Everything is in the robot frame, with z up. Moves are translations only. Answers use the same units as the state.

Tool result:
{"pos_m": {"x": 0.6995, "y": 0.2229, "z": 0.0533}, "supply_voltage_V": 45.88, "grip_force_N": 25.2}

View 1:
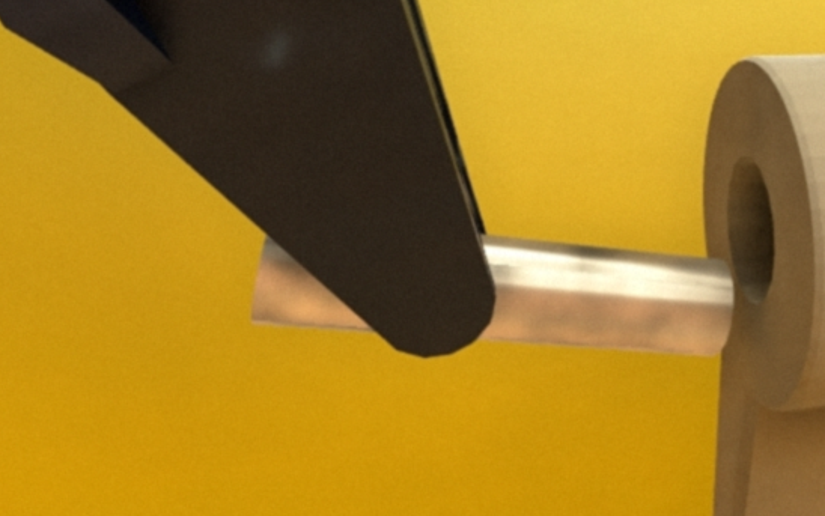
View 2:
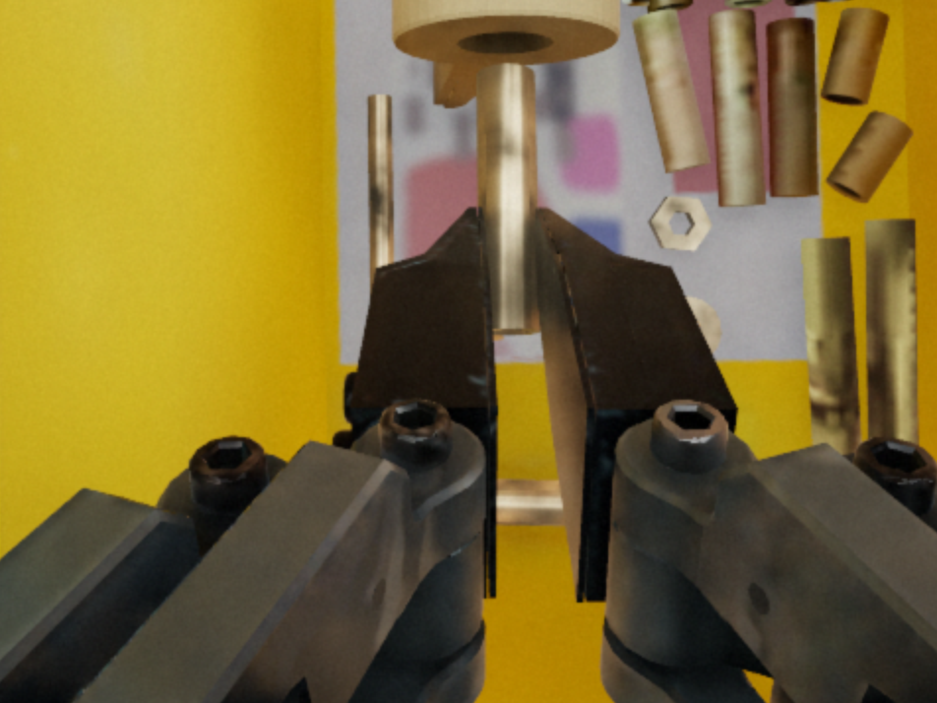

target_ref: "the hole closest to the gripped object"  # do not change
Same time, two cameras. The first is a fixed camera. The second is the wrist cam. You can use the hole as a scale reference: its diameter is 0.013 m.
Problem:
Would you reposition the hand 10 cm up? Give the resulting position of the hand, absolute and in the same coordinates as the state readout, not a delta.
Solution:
{"x": 0.6995, "y": 0.2229, "z": 0.1533}
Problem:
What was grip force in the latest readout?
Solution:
25.2 N
